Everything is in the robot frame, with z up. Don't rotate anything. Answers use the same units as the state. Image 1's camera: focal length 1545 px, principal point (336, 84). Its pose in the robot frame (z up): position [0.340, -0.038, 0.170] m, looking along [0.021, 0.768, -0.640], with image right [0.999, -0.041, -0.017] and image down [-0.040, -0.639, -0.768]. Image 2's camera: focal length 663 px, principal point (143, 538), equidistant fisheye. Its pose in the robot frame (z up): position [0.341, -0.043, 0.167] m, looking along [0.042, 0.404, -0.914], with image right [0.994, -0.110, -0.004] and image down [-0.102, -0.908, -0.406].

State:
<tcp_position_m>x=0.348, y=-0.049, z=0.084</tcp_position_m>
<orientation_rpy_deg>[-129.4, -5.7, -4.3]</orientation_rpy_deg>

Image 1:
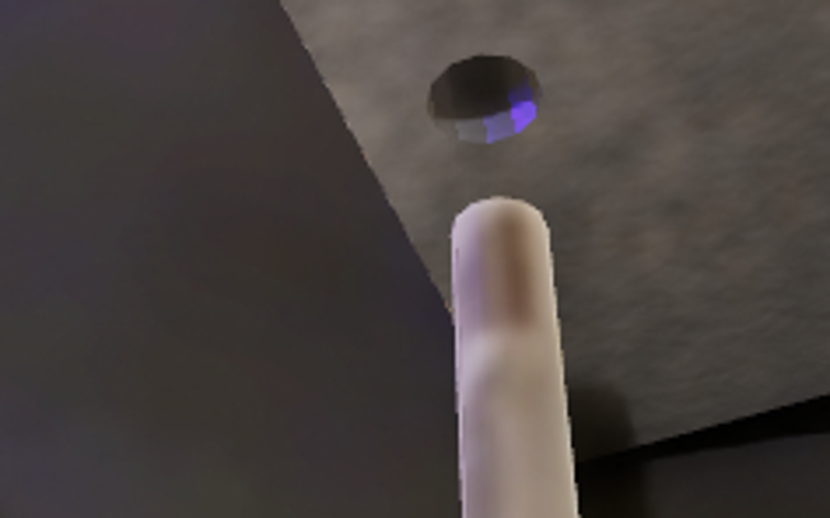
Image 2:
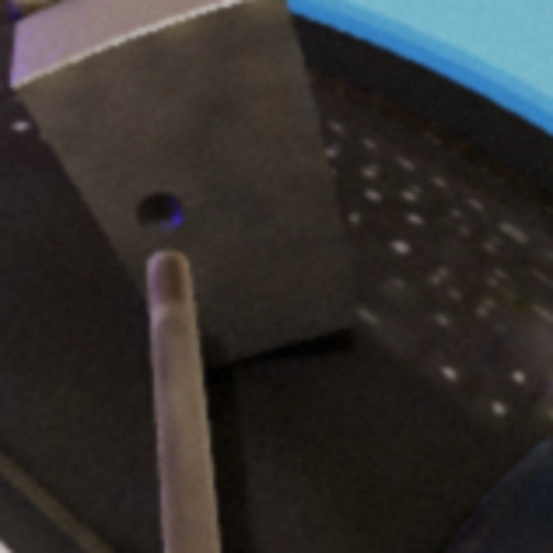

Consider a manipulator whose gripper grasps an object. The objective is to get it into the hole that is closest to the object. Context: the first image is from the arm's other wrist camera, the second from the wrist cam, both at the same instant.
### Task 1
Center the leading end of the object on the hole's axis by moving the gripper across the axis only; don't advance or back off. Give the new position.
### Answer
x=0.349, y=-0.049, z=0.084
